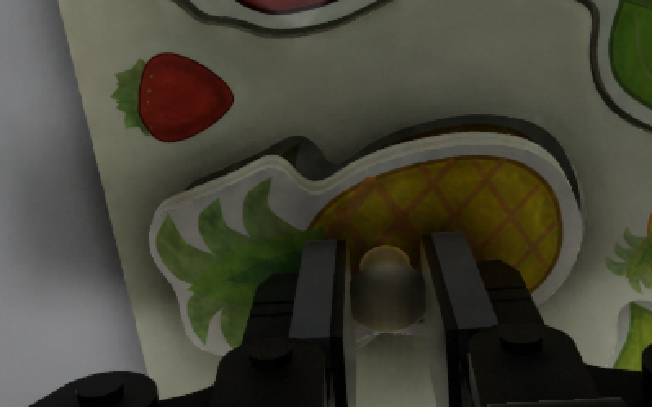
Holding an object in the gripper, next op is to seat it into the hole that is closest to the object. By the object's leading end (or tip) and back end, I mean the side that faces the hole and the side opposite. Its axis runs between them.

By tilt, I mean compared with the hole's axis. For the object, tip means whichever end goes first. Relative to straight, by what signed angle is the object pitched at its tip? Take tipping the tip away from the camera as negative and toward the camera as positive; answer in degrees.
+15.9°

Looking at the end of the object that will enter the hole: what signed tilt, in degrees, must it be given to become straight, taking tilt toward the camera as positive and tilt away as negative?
-15.9°

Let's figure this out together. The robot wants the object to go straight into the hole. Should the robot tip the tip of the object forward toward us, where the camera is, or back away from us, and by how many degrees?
Back away from us, 15.9 degrees.

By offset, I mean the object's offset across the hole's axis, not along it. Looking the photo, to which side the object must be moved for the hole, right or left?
Right

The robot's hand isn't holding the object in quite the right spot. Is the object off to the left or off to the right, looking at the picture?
It's off to the left.

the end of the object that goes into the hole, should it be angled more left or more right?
left

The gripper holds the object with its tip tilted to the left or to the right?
The tip is tilted to the right.

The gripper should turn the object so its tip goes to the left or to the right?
So the tip goes to the left.

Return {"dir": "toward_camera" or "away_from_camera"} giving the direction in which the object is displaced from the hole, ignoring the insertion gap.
{"dir": "toward_camera"}
